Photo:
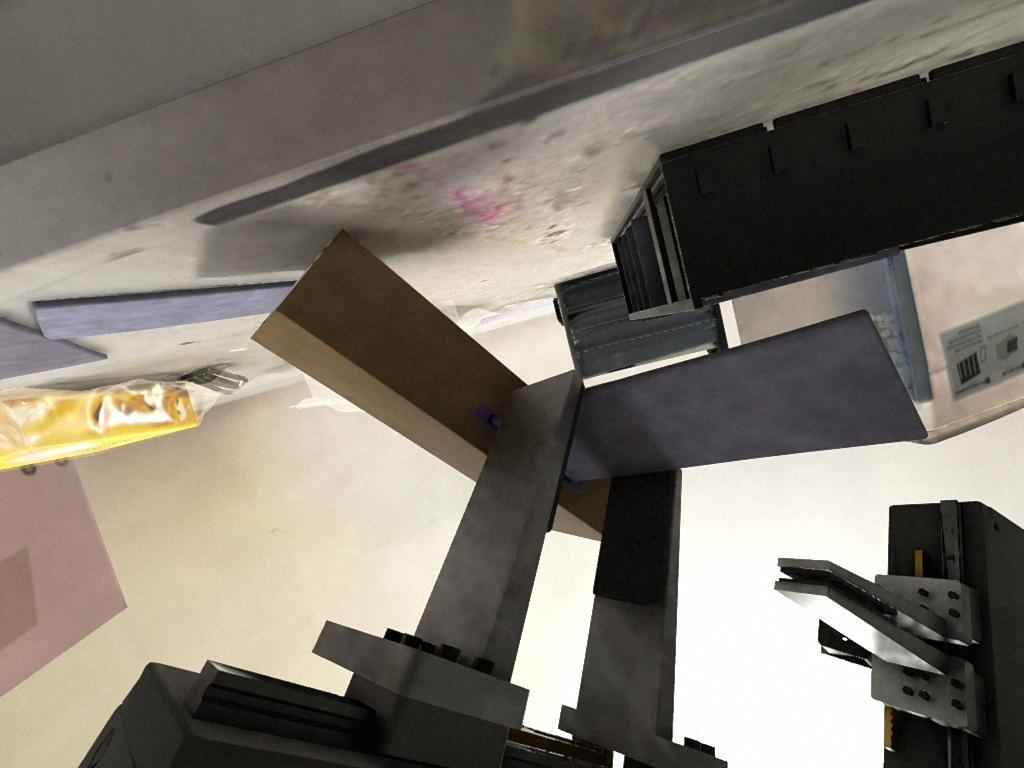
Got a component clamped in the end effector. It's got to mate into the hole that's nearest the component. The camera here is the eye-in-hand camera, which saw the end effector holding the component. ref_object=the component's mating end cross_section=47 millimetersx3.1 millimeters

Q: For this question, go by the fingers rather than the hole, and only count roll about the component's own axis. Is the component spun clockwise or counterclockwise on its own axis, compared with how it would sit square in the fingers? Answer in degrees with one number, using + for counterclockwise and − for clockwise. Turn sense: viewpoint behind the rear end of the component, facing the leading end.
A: 1

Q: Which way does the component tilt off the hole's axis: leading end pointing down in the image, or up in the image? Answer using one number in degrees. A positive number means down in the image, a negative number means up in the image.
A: 9

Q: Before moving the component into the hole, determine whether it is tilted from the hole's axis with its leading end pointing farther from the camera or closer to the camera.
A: Closer

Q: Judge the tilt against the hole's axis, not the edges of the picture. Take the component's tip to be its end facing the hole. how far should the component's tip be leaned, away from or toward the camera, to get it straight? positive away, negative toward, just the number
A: +4°

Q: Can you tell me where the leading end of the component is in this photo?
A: [535, 450]

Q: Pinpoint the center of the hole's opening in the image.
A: [533, 450]

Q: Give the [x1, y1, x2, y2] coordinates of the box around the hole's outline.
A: [488, 415, 573, 482]

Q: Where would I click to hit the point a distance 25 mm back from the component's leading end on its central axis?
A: [588, 440]

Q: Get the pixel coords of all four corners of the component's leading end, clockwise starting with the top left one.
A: [492, 415], [574, 475], [572, 481], [490, 422]

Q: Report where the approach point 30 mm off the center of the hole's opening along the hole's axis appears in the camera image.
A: [594, 452]

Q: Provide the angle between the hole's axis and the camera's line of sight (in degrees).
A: 41

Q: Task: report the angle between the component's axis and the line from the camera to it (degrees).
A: 47

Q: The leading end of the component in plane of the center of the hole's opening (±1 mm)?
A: Yes

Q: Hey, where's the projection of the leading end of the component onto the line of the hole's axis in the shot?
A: [535, 450]
